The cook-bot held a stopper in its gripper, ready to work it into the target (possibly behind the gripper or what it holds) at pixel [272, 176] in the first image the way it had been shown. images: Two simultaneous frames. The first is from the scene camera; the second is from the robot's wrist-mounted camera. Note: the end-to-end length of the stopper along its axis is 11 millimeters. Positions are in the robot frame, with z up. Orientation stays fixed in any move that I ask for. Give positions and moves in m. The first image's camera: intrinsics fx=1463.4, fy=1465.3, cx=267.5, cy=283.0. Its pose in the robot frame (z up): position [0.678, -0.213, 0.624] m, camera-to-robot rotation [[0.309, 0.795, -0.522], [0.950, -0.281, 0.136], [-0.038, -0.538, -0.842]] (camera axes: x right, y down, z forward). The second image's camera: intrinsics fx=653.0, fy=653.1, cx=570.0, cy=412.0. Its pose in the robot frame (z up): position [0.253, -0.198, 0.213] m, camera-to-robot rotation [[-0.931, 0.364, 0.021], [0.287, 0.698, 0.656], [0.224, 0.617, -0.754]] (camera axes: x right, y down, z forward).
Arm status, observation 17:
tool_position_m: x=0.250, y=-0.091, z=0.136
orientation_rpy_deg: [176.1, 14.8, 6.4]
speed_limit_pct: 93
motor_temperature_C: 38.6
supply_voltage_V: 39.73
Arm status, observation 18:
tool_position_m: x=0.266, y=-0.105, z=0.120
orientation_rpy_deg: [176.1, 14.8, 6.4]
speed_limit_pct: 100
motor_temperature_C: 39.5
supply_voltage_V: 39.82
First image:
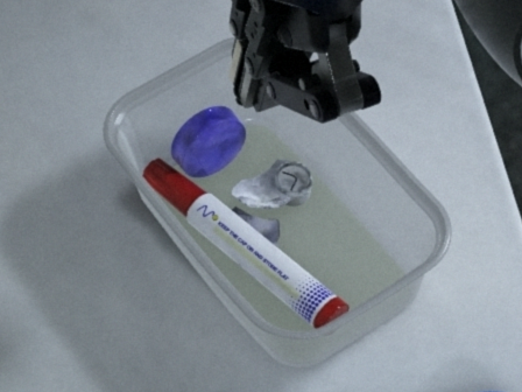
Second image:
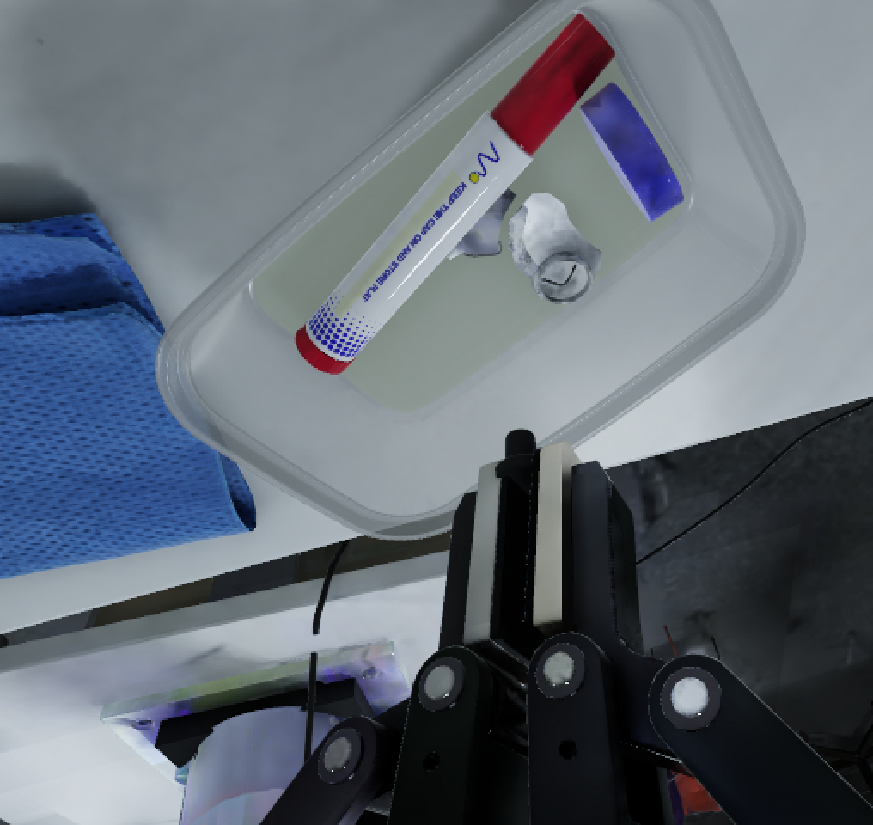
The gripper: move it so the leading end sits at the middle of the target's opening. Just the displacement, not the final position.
x=0.000, y=0.012, z=-0.061

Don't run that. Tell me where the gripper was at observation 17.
x=0.250, y=-0.091, z=0.136

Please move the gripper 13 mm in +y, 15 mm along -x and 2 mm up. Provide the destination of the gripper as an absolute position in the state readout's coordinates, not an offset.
x=0.251, y=-0.092, z=0.122
